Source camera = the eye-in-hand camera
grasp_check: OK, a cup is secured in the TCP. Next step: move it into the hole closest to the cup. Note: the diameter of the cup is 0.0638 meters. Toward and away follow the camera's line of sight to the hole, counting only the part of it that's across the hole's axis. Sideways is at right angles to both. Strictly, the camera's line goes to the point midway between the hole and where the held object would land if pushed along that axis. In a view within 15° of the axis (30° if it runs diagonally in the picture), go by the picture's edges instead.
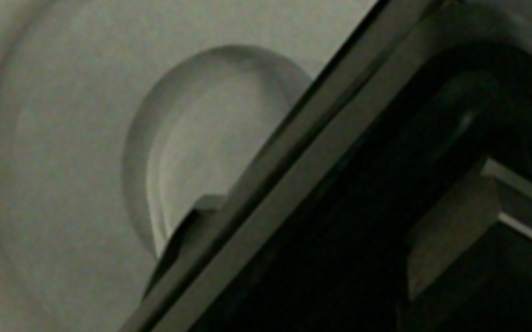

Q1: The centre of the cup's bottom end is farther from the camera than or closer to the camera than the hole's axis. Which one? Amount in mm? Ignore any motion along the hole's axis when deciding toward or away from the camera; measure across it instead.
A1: 0 mm

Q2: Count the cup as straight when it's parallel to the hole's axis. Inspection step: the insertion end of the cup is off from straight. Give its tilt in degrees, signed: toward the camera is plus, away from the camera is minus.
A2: -15°

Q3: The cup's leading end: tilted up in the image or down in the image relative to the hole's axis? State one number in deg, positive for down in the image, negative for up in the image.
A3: -22

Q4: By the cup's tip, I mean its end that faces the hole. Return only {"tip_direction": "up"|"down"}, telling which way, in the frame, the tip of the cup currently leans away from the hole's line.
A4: {"tip_direction": "up"}
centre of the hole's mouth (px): [236, 163]
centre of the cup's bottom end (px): [276, 178]
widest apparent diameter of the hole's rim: 243 px
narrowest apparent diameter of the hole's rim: 213 px
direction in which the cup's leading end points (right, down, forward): [-0.12, -0.25, 0.96]
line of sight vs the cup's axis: 26°

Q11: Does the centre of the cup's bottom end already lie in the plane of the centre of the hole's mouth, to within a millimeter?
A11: no
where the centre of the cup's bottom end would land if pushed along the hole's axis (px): [234, 163]
